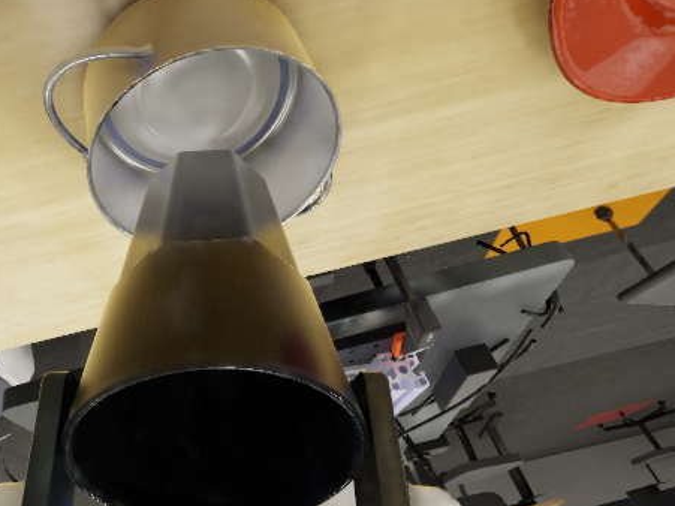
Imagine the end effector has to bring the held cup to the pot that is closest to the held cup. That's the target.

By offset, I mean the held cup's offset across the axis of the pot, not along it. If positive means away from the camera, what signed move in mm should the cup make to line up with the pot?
-5.1 mm
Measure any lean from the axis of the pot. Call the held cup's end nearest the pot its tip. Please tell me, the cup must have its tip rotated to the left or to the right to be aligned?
To the left.
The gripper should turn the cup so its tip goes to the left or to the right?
So the tip goes to the left.
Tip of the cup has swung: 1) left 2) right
2
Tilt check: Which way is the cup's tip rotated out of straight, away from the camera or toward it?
The tip is rotated 18° away from the camera.
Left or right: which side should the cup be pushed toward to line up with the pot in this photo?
right
